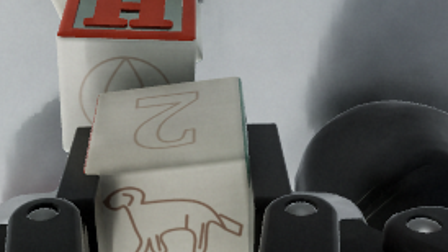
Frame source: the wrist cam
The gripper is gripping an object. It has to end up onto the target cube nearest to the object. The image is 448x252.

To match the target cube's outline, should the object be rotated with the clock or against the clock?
with
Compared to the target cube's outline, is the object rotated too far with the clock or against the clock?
against
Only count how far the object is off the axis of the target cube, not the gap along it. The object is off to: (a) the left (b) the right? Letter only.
b
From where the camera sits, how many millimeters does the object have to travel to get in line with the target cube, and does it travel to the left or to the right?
12.1 mm, to the left
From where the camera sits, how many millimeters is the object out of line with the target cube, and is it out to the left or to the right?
12.1 mm, to the right
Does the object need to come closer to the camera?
Yes.
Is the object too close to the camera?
No.
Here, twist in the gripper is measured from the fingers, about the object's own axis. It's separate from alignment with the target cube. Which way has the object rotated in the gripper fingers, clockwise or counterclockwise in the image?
Counterclockwise
